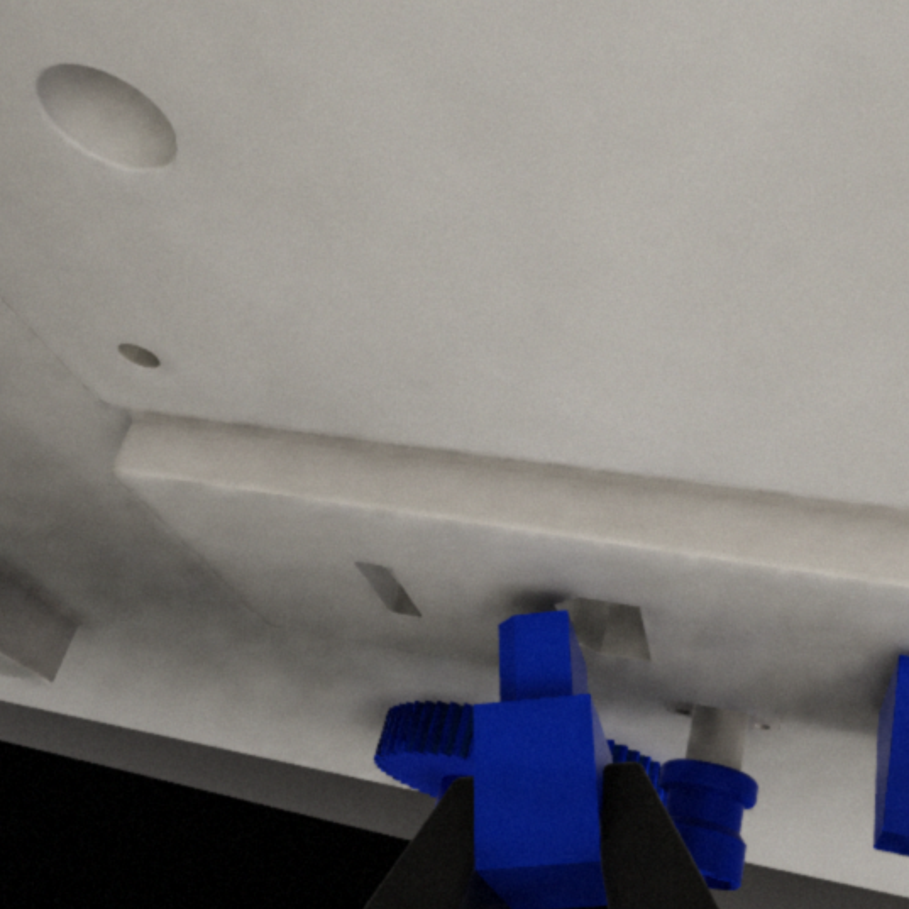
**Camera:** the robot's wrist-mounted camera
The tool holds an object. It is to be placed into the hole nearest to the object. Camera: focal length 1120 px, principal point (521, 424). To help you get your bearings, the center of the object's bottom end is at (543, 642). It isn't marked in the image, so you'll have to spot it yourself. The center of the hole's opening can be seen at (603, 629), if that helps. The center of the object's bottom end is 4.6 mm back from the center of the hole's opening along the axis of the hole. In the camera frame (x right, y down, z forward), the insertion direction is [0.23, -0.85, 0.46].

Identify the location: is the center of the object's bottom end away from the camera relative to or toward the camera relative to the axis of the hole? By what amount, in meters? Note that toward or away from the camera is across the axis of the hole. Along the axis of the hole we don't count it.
Toward, 0.0044 m
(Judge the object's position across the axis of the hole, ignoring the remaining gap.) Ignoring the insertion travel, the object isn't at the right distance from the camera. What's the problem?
It's too close to the camera.
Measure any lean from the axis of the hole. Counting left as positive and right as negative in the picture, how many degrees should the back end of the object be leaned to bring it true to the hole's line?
15°
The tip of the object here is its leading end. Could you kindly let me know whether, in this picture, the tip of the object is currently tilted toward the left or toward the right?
The tip is tilted toward the left.
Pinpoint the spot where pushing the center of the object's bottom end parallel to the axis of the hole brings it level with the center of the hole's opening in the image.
(551, 605)
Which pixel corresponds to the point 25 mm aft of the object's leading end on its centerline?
(553, 875)
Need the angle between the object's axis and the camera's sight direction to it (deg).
67°
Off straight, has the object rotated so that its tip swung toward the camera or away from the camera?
Away from the camera
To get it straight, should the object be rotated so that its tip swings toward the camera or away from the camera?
Toward the camera
